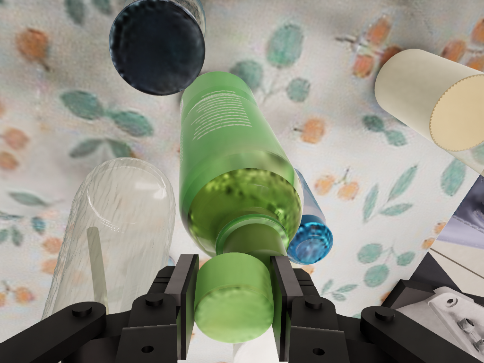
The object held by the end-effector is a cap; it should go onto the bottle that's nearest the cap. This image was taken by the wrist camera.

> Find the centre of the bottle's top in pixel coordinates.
(259, 275)
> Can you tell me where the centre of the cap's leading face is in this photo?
(233, 281)
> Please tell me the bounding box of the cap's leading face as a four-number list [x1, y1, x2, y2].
[195, 252, 270, 308]
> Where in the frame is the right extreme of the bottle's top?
(291, 268)
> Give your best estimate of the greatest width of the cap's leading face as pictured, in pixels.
75 px
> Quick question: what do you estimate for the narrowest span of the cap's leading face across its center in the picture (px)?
56 px
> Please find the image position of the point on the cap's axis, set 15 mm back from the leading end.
(234, 311)
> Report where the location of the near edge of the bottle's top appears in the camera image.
(255, 250)
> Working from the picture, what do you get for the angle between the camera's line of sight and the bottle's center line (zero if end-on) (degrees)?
44°
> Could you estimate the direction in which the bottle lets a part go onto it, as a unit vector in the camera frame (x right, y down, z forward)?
[-0.13, -0.49, 0.86]
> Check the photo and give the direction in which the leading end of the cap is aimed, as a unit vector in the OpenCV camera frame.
[-0.04, -0.48, 0.88]
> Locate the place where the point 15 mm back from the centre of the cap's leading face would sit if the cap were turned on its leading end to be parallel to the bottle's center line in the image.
(238, 311)
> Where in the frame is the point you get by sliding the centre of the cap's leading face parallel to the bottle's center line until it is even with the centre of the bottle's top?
(232, 278)
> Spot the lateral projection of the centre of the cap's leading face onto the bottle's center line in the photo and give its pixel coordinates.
(260, 278)
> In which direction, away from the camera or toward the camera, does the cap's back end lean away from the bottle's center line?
Toward
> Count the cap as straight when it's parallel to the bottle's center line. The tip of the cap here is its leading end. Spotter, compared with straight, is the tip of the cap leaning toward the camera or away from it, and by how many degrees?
Away from the camera, 2°
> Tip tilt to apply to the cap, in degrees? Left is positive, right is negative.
+5°
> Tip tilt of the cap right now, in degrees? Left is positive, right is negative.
-5°
